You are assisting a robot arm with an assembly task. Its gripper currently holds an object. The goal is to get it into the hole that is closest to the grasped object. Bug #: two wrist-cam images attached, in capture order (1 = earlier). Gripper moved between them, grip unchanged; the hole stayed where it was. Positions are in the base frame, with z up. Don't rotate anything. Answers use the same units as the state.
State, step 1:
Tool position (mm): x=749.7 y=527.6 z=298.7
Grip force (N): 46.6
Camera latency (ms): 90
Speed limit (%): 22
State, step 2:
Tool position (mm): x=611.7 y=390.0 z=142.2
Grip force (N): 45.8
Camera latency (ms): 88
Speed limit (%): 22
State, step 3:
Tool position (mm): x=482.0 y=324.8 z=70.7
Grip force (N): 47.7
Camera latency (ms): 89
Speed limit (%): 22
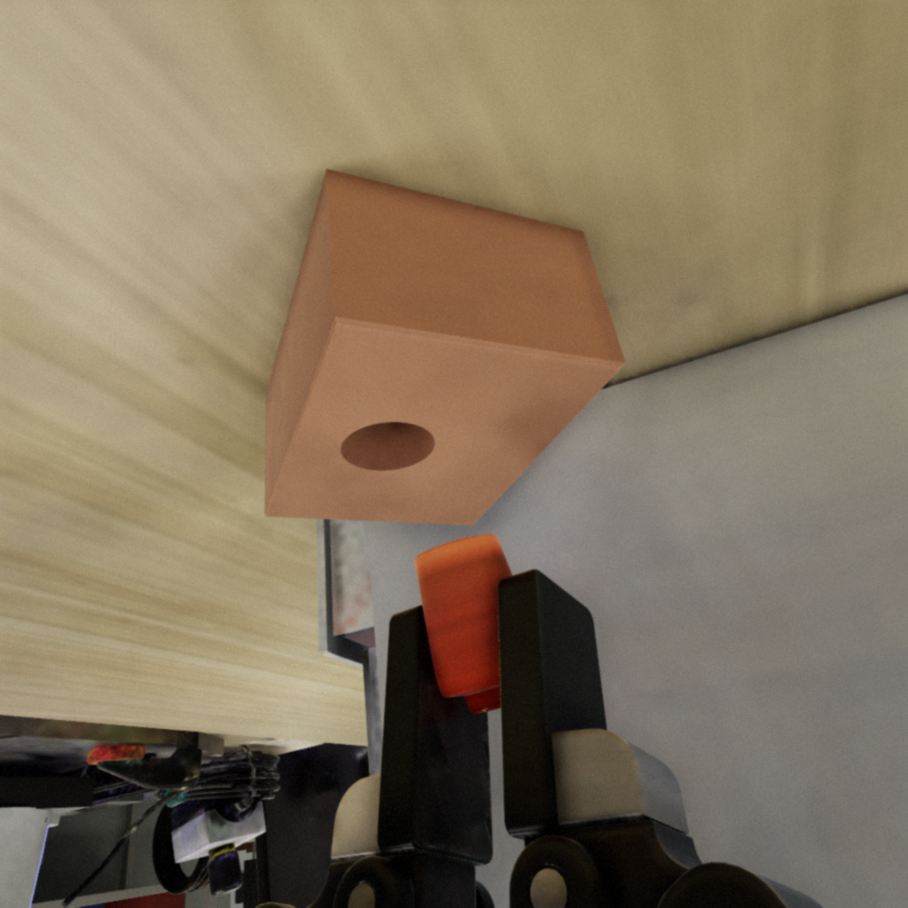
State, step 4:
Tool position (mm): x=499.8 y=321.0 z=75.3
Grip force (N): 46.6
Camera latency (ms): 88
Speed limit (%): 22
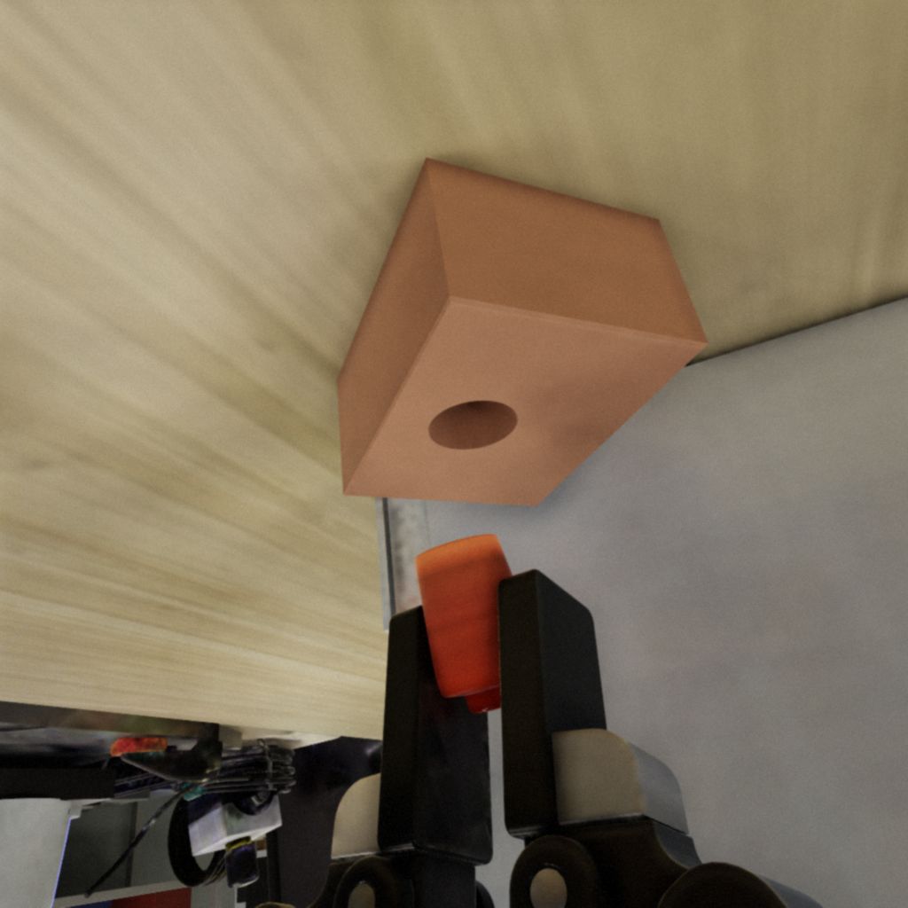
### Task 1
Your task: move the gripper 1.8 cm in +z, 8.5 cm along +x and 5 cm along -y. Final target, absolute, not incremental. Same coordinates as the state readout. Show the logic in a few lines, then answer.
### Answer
Now at x=499.8 y=321.0 z=75.3
Move by x=85.0 y=-50.0 z=18.0
x: 499.8 + 85.0 = 584.8
y: 321.0 - 50.0 = 271.0
z: 75.3 + 18.0 = 93.3
Answer: x=584.8 y=271.0 z=93.3
